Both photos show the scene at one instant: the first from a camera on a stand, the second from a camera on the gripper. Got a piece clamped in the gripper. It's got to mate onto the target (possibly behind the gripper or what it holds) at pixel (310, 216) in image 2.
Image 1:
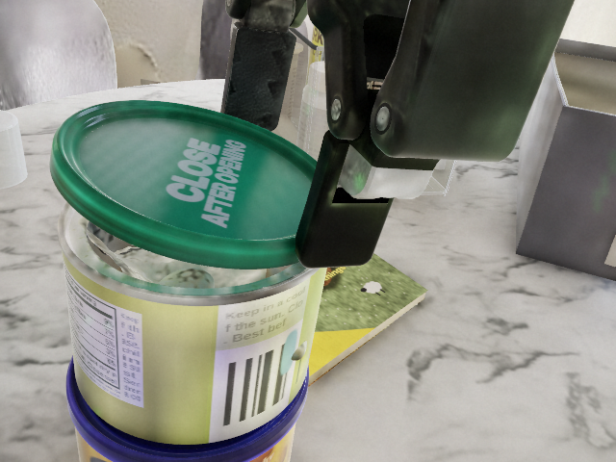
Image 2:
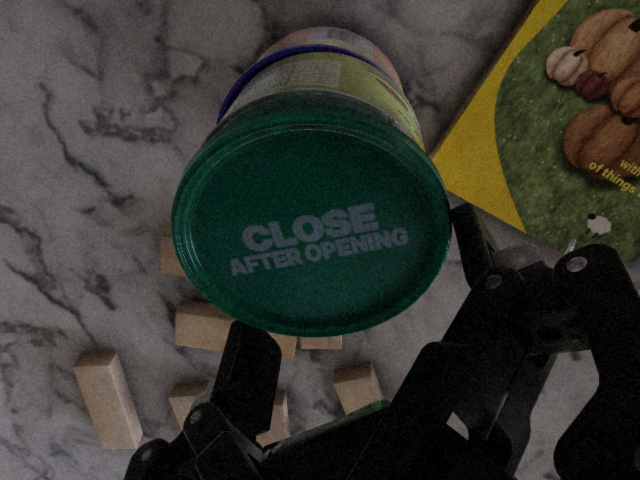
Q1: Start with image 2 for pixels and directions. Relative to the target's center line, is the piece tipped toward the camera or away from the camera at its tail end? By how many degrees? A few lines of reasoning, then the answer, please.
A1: If it were straight, the piece would be seen about 27° from end-on
It's seen about 38° from end-on
Its tail end leans 38 - 27 = 11° away from the camera, so its leading end points toward the camera
=> away, 11°
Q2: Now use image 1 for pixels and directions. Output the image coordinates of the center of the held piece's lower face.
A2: (203, 182)
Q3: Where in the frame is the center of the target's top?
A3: (202, 214)
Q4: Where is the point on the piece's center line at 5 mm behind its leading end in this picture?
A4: (207, 168)
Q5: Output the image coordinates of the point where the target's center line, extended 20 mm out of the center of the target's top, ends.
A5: (204, 156)
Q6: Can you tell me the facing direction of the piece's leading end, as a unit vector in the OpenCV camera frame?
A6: [-0.31, 0.82, 0.48]
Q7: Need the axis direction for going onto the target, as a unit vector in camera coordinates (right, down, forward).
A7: [-0.12, 0.85, 0.51]
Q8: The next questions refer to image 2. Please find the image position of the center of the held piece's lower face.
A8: (311, 229)
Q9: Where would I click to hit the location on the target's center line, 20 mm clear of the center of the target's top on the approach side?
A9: (305, 244)
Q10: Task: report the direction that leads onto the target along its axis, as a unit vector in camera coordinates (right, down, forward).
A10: [0.06, -0.46, 0.88]
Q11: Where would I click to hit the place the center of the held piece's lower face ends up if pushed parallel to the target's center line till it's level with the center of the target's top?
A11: (314, 215)
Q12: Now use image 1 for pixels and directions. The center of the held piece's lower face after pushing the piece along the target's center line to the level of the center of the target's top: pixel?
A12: (203, 212)
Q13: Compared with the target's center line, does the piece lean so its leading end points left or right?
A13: left
